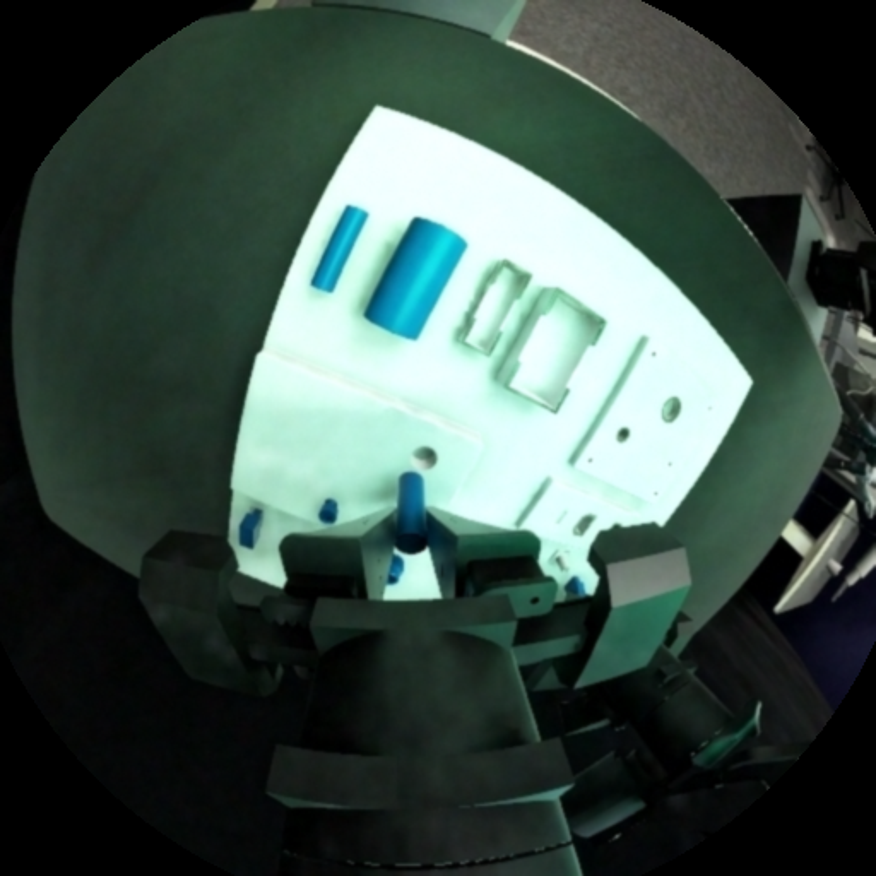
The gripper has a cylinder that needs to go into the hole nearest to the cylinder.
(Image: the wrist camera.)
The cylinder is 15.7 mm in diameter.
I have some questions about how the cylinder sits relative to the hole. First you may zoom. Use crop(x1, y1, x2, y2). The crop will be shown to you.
crop(340, 430, 520, 610)
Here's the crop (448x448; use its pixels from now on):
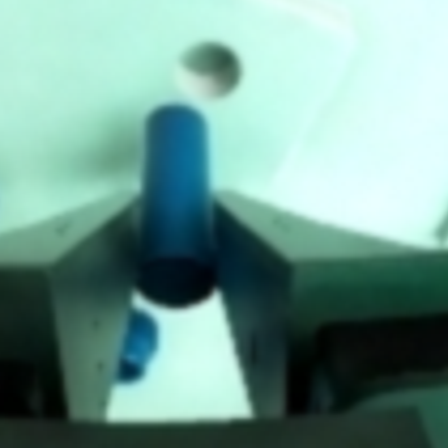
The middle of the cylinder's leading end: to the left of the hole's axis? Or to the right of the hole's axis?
left
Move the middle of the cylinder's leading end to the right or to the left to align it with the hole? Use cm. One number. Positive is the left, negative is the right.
-0.85
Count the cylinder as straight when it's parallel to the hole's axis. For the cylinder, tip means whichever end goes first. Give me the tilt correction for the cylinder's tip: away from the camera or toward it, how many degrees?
Away from the camera, 6°
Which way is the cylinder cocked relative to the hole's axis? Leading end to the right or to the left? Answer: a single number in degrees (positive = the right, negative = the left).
+1
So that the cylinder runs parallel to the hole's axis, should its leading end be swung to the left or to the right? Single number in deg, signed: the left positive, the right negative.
+1
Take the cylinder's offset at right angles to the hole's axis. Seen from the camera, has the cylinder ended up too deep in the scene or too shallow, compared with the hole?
Too deep
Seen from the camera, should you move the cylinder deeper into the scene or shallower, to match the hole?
Shallower
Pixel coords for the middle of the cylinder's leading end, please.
[175, 128]
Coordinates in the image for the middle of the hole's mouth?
[207, 72]
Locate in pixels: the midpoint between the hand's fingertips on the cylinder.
[179, 205]
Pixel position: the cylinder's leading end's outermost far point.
[177, 153]
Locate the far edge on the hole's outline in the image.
[208, 101]
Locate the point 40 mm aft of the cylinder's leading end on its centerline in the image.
[175, 251]
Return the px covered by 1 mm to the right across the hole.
4.0
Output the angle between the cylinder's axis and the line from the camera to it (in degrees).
38 deg
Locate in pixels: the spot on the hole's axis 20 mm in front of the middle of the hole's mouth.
[211, 113]
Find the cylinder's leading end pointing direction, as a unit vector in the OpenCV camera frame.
[-0.06, -0.51, 0.85]
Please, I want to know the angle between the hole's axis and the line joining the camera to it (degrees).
29 deg
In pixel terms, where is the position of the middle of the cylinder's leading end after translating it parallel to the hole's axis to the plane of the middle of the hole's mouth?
[175, 92]
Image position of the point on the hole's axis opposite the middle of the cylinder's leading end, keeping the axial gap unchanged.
[210, 107]
